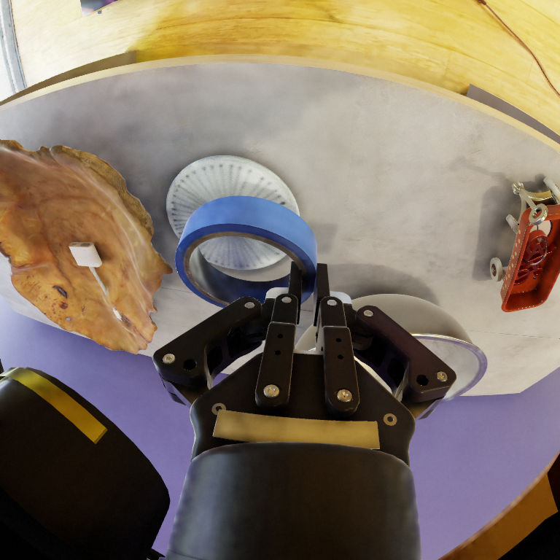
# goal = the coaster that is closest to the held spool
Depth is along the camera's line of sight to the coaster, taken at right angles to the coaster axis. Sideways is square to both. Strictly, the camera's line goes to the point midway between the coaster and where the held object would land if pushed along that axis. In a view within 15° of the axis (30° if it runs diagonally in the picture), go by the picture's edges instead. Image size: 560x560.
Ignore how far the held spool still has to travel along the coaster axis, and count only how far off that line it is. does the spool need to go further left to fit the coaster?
yes
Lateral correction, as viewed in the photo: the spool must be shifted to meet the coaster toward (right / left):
Left
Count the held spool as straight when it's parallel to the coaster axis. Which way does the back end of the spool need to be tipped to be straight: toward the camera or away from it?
The back end needs to be tipped toward the camera.
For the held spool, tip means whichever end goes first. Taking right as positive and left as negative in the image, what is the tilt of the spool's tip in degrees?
-5°
